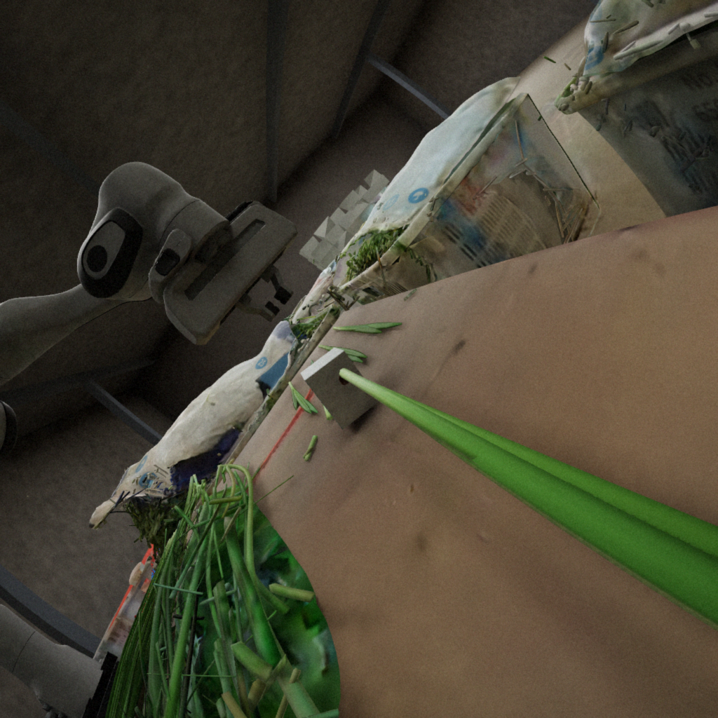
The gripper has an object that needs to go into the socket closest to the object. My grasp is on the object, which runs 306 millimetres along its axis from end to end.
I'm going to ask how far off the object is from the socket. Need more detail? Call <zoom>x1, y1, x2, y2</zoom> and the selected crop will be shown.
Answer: <zoom>300, 330, 400, 430</zoom>
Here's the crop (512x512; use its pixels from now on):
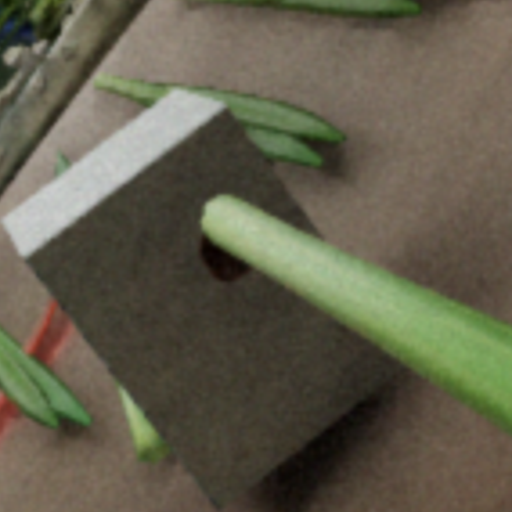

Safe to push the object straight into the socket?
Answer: Not yet. Move the object 3.5 mm to the right and 4.5 mm toward the bottom of the picture. Then slide it straight in.

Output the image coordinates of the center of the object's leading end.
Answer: (220, 218)

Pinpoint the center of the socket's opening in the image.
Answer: (230, 246)

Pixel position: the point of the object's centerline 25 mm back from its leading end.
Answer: (281, 252)

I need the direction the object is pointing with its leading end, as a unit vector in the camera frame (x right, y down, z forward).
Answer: [-0.24, -0.08, 0.97]

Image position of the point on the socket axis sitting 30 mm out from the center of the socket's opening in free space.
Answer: (295, 290)

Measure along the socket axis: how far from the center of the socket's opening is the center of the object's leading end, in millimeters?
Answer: Hard to tell when looking along the axis: about 9 to 29 mm. A side view would settle it.

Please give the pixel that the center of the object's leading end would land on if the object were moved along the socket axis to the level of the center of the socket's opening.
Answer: (196, 203)

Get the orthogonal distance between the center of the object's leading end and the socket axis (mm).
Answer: 5.7
